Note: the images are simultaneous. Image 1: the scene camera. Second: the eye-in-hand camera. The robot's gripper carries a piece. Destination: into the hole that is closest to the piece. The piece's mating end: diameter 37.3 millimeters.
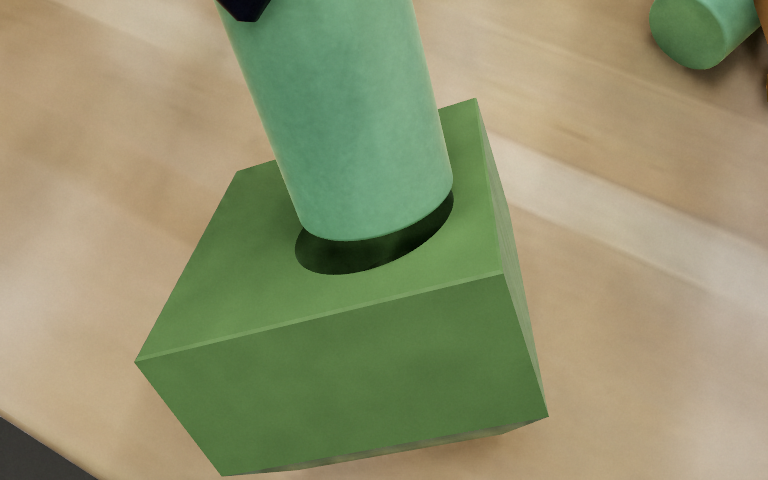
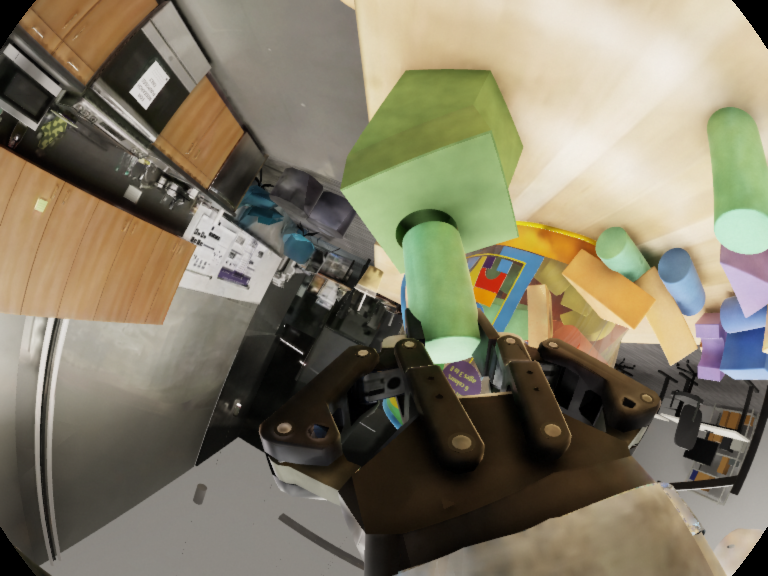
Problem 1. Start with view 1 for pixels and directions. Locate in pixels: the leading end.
[375, 197]
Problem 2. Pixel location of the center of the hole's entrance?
[372, 220]
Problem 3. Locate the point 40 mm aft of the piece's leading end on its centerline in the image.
[323, 30]
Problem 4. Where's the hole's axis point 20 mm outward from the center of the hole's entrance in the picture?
[341, 147]
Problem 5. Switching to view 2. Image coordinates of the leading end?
[431, 241]
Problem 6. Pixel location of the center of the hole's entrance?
[426, 234]
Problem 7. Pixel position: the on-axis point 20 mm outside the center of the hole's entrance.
[429, 256]
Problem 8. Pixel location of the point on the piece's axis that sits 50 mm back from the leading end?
[441, 311]
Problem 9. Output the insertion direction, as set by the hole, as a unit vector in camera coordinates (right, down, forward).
[0.01, -0.79, 0.62]
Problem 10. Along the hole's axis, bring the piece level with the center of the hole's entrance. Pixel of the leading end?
[430, 236]
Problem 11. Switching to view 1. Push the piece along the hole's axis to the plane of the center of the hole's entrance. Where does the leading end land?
[383, 214]
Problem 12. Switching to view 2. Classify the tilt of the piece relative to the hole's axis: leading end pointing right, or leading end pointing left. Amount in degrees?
left, 1 degree
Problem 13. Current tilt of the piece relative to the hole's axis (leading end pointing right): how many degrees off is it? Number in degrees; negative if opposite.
-1
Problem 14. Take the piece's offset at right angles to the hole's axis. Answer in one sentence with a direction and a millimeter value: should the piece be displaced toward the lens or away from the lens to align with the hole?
It should be displaced 2.1 mm toward the lens.
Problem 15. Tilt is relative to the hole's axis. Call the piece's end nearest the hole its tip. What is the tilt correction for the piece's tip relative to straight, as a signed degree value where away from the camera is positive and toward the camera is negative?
+5°
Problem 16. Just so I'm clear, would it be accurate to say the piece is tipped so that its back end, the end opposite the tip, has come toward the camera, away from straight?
No
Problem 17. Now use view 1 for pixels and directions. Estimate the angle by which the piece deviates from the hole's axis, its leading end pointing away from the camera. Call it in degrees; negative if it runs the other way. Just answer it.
2
